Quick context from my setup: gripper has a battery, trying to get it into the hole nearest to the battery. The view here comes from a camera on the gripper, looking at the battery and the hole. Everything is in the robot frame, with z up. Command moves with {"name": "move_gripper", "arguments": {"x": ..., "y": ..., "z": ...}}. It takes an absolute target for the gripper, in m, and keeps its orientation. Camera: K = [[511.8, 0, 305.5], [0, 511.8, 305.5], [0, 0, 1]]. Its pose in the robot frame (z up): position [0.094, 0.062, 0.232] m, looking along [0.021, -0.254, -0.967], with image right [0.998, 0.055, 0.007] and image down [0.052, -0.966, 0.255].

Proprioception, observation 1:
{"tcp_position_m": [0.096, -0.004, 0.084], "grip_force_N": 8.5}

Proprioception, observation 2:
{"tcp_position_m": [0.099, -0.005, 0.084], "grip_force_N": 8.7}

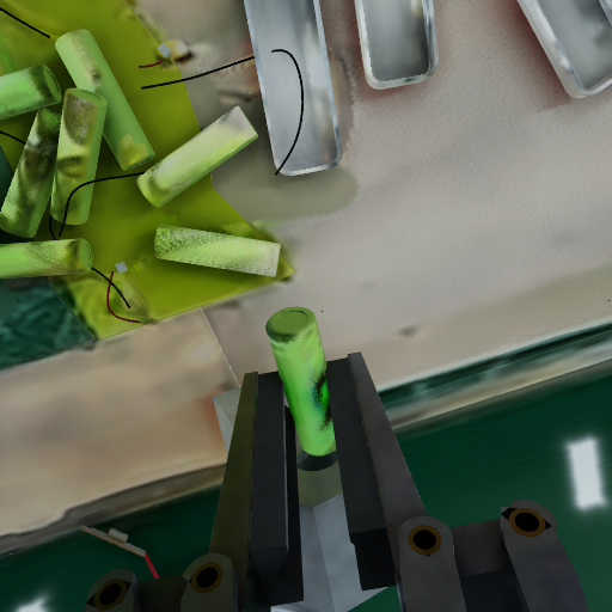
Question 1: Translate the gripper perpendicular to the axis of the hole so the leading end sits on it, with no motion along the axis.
{"name": "move_gripper", "arguments": {"x": 0.097, "y": -0.006, "z": 0.088}}

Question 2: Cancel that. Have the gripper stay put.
{"name": "move_gripper", "arguments": {"x": 0.099, "y": -0.005, "z": 0.084}}

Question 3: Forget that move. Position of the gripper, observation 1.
[0.096, -0.004, 0.084]
